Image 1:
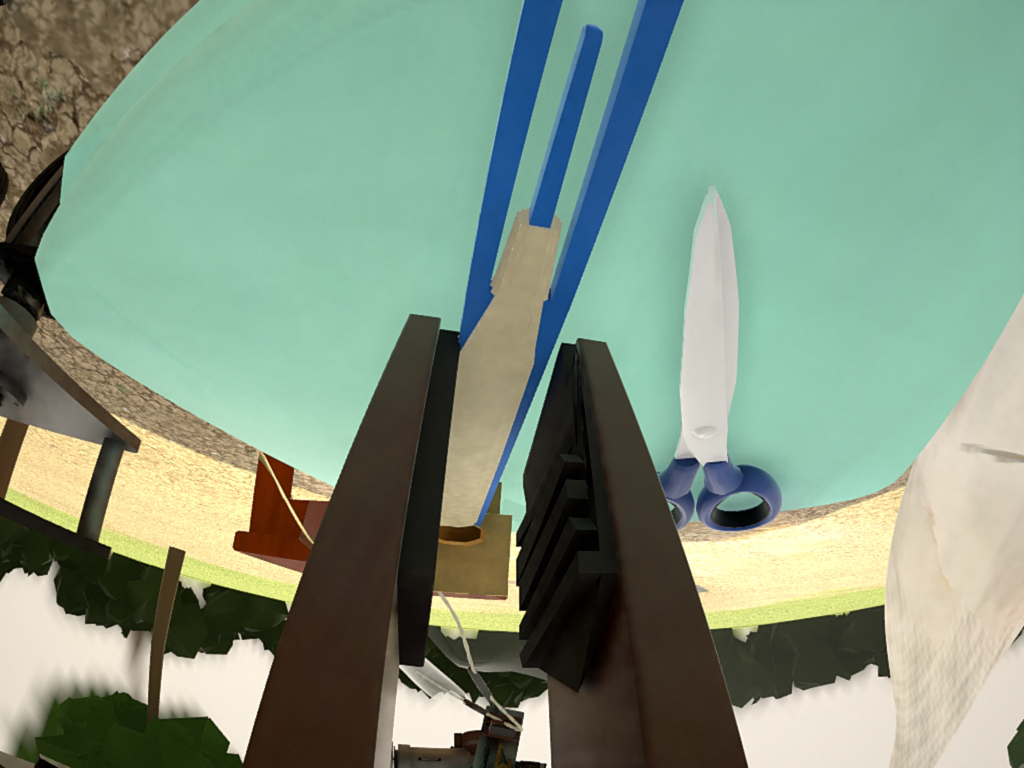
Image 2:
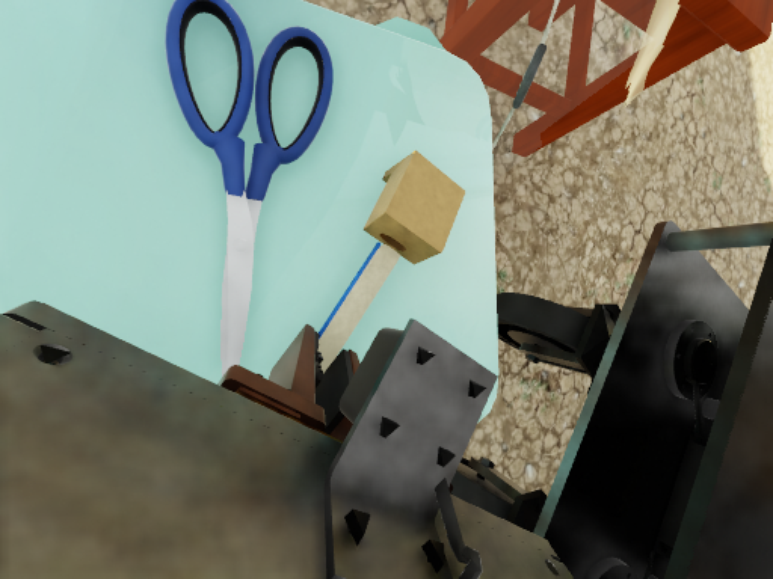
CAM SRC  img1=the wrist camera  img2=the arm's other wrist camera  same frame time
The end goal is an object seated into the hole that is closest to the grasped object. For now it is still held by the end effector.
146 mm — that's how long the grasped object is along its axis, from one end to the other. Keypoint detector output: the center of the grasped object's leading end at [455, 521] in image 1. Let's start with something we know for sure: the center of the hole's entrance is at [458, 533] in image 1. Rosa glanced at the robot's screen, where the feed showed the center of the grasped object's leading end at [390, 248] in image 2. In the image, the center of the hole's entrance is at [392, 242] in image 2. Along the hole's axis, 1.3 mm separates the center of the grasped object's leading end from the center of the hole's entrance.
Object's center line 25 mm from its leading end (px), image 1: [464, 486]
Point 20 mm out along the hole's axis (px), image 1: [459, 535]
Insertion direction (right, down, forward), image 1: [-0.12, 0.28, 0.95]
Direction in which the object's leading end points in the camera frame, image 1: [-0.18, 0.55, 0.82]
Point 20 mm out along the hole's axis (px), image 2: [376, 278]
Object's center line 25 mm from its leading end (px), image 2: [361, 292]
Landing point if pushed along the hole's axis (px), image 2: [391, 245]
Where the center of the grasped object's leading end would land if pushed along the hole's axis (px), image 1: [455, 521]
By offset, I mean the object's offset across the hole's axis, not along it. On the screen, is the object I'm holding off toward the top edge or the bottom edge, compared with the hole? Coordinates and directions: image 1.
top
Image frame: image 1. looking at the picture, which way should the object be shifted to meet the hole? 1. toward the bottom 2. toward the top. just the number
1
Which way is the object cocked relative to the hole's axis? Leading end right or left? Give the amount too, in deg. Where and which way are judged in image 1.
4 degrees left
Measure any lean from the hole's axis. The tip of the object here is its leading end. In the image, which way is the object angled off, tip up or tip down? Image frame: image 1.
Tip down
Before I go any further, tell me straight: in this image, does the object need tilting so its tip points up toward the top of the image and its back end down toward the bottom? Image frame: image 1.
Yes
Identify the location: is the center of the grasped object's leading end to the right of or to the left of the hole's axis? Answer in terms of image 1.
Left
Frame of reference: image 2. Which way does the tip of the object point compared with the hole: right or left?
Right
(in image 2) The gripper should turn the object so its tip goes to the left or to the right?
So the tip goes to the left.
